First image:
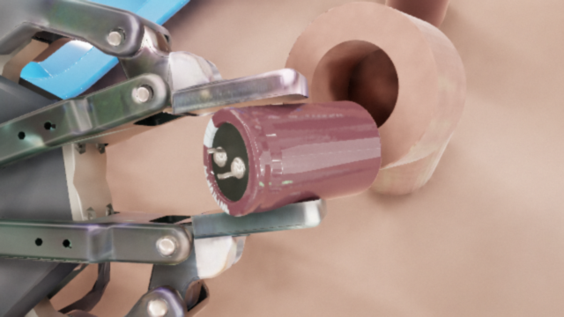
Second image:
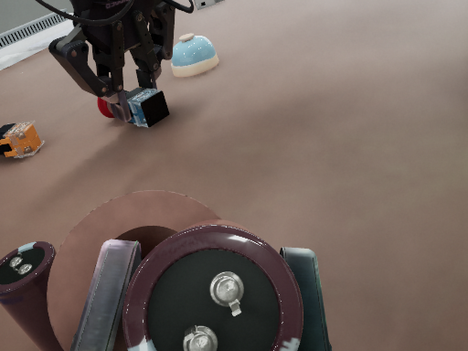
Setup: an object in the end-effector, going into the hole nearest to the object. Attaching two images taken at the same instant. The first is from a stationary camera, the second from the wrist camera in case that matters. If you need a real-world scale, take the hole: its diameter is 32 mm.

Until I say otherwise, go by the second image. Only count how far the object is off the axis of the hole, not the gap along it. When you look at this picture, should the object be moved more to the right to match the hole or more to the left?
left
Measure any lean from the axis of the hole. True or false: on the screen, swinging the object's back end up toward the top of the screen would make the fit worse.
False
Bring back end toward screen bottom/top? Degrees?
Toward screen top, 23°
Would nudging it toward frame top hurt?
No
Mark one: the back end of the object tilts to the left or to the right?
left
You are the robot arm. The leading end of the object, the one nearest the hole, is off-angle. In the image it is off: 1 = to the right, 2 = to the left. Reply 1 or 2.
1
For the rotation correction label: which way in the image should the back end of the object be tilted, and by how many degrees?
Right, 2°
